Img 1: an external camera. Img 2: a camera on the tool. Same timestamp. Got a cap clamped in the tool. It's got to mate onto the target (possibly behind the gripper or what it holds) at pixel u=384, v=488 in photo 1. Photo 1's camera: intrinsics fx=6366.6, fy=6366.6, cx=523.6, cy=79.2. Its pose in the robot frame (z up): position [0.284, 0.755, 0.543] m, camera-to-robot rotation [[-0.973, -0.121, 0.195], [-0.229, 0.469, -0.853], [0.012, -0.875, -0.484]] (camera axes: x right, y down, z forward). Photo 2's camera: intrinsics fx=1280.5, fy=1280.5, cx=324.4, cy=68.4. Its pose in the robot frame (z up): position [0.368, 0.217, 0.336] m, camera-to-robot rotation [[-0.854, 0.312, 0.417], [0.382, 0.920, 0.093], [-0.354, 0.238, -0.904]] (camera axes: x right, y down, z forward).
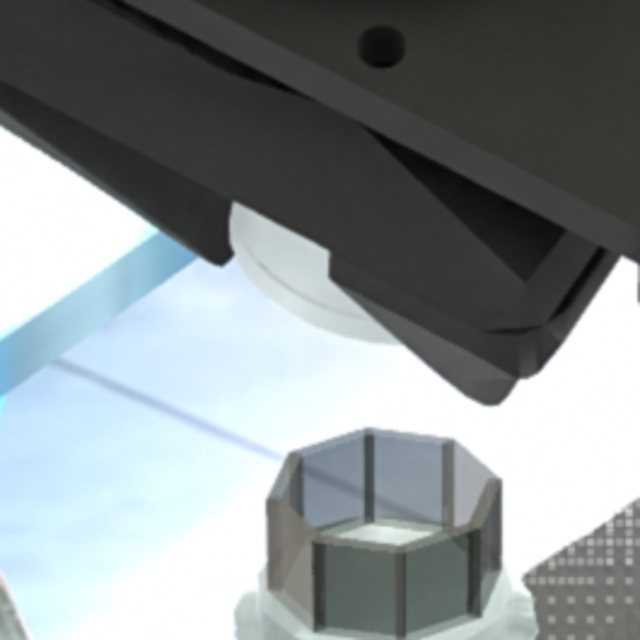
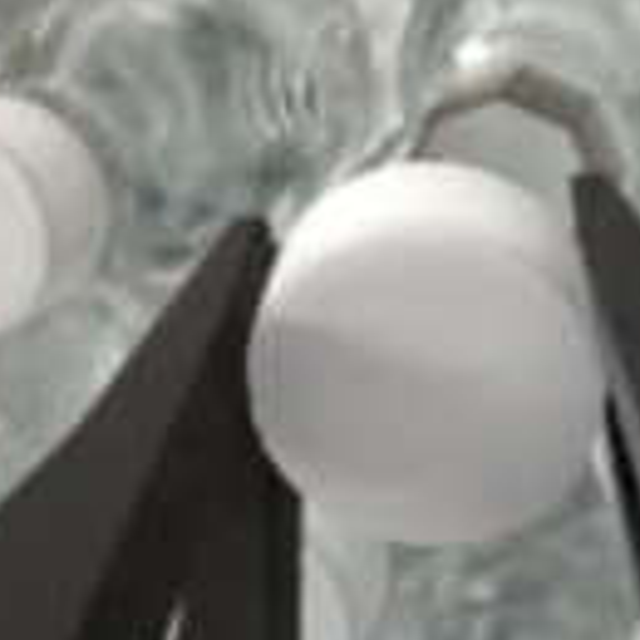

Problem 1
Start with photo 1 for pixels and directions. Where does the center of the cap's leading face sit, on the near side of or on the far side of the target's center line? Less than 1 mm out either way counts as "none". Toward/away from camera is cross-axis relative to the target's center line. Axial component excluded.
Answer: near side
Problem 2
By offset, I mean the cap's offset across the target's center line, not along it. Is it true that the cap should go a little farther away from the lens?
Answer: Yes
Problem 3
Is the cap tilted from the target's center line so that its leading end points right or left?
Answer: left
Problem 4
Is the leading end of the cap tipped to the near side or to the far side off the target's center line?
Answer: far side
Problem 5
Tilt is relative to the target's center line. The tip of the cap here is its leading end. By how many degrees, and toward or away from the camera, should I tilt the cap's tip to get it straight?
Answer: 9.1 degrees, toward the camera.
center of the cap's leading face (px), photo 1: (376, 250)
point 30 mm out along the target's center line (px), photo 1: (385, 222)
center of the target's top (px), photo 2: (501, 191)
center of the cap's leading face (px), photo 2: (431, 312)
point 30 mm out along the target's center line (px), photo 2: (421, 305)
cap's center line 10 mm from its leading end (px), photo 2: (424, 369)
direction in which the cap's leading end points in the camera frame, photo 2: [0.13, -0.27, 0.95]
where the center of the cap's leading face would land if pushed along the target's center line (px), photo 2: (503, 206)
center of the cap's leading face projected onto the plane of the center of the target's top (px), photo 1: (376, 497)
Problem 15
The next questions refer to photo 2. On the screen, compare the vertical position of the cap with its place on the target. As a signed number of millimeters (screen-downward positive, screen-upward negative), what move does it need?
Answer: -1.6 mm
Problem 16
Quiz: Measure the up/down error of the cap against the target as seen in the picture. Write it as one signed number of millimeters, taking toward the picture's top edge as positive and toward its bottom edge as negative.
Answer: -1.6 mm
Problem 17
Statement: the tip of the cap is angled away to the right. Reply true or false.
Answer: false
